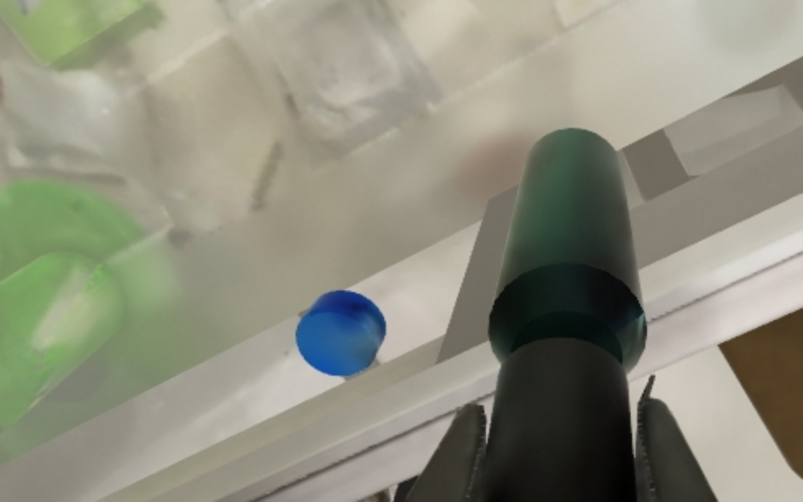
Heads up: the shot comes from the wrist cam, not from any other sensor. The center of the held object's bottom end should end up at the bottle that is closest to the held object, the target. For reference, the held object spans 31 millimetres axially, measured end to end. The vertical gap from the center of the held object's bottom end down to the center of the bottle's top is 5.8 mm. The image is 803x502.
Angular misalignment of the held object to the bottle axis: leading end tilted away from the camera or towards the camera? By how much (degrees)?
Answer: Towards, 8°
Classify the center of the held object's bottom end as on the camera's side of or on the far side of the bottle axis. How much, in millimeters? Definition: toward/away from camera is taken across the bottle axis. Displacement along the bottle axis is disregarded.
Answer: 0 mm
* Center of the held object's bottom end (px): (562, 385)
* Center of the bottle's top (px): (566, 358)
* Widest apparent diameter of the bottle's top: 121 px
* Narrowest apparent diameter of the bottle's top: 99 px
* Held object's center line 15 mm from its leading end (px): (558, 476)
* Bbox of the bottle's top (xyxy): [506, 306, 627, 407]
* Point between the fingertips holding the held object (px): (562, 428)
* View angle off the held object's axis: 50°
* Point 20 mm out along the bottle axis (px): (562, 458)
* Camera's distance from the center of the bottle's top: 11.2 cm
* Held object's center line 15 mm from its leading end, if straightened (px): (559, 466)
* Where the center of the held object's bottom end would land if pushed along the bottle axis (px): (563, 360)
